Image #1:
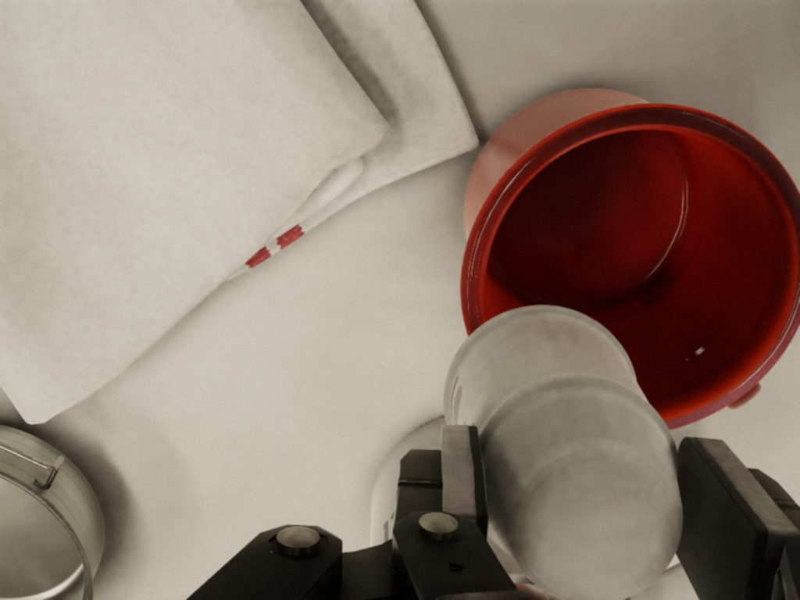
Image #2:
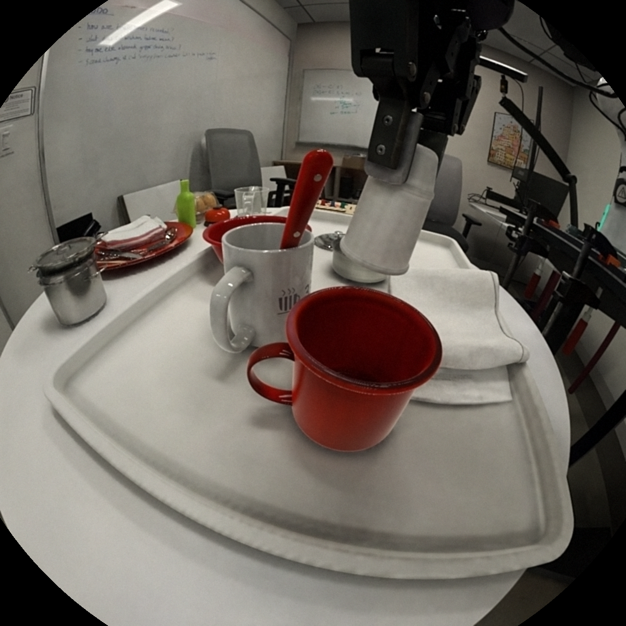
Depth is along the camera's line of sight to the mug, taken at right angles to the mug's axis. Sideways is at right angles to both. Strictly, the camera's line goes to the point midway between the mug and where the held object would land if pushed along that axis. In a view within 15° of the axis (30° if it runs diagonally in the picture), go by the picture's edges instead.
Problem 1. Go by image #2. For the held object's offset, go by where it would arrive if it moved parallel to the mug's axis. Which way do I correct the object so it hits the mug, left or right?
right
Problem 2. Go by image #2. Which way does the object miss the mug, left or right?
left
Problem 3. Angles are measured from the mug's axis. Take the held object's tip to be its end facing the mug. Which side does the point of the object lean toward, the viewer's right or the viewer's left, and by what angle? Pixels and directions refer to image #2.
The viewer's left, 10°
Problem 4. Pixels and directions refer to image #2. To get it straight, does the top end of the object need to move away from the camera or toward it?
Away
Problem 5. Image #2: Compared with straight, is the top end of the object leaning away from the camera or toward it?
Toward
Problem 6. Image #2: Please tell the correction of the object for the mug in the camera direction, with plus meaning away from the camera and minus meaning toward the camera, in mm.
-33.6 mm
